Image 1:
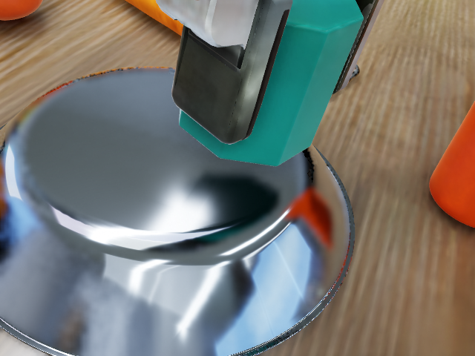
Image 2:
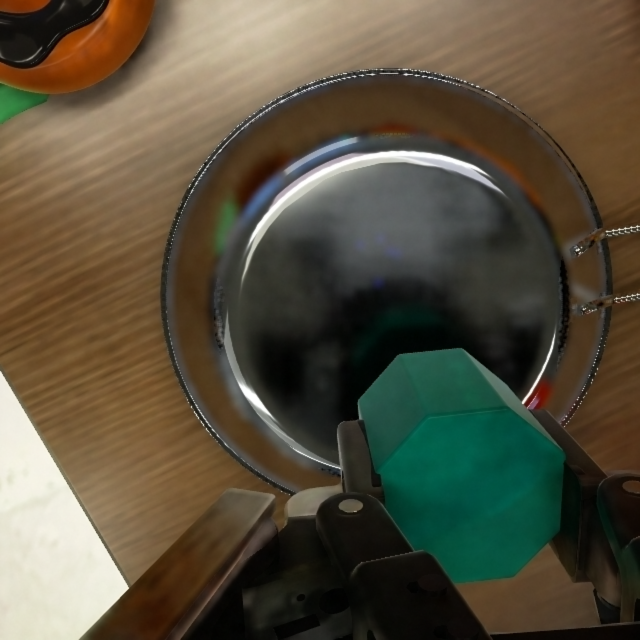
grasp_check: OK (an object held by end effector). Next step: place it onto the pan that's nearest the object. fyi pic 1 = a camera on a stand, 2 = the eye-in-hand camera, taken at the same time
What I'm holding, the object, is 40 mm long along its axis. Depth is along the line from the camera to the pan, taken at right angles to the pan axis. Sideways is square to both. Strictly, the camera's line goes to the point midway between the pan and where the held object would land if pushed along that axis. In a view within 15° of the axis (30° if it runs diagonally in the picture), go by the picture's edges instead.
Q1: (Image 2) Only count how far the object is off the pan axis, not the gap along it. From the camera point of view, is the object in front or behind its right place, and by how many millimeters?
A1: Behind, 24 mm
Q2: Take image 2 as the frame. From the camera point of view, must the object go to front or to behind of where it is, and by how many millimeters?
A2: To front, 24 mm
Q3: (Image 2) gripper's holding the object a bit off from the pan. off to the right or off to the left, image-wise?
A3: to the right
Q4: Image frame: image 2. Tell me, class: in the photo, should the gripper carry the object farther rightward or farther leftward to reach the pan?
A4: It should carry it farther leftward.
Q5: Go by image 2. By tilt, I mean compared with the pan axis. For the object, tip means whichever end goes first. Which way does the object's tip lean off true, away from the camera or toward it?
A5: Toward
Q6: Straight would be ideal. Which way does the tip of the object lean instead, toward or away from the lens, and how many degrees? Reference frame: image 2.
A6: Toward the lens, 5°
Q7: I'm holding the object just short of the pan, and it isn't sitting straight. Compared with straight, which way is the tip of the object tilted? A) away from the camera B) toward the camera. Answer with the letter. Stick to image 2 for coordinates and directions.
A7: B
